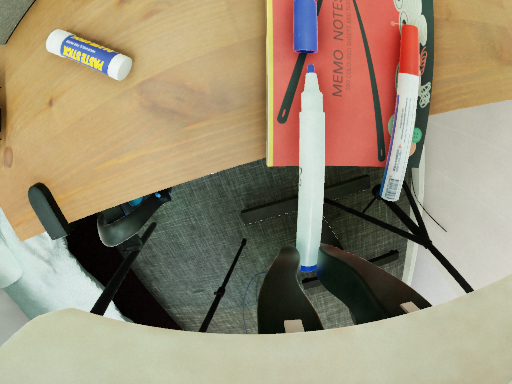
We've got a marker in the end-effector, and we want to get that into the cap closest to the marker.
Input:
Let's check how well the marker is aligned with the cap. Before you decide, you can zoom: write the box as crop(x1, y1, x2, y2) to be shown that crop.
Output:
crop(260, 40, 360, 140)
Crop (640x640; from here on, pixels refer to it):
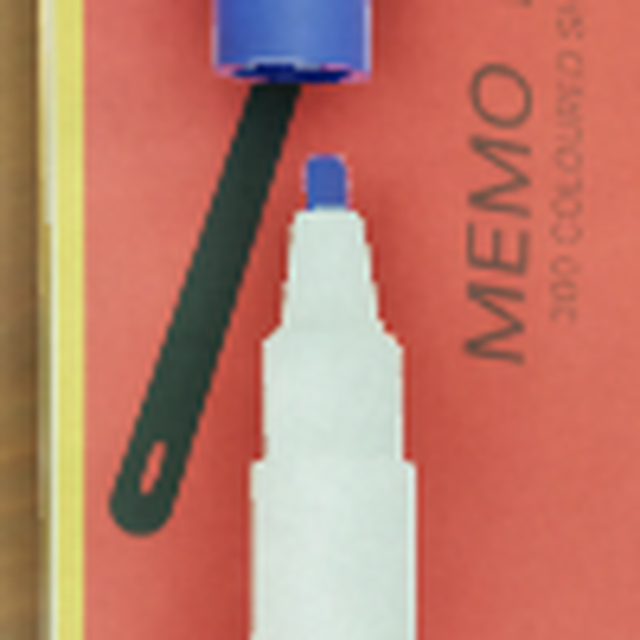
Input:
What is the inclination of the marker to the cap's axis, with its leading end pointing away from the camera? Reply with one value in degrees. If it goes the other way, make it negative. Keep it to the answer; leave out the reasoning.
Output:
+14
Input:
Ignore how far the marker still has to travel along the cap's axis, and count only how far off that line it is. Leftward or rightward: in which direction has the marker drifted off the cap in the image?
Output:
Rightward
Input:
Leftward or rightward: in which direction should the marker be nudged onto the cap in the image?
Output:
Leftward
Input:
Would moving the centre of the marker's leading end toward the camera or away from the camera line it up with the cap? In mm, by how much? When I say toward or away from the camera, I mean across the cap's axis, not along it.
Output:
Unclear from this view: somewhere between 3.0 mm toward and 15.0 mm away. A closer look or another angle would help.
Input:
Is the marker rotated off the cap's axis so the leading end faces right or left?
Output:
Left
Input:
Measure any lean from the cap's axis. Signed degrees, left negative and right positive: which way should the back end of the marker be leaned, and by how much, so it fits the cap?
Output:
-3°
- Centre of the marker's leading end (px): [325, 158]
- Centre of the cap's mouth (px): [292, 73]
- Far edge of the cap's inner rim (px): [293, 81]
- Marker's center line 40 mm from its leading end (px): [334, 587]
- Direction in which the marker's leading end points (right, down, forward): [-0.01, -0.98, -0.20]
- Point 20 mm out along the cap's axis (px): [290, 272]
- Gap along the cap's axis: 9.2 mm
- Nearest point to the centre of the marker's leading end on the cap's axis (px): [292, 164]
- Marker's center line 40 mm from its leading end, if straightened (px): [312, 578]
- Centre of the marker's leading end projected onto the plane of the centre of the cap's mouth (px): [325, 61]
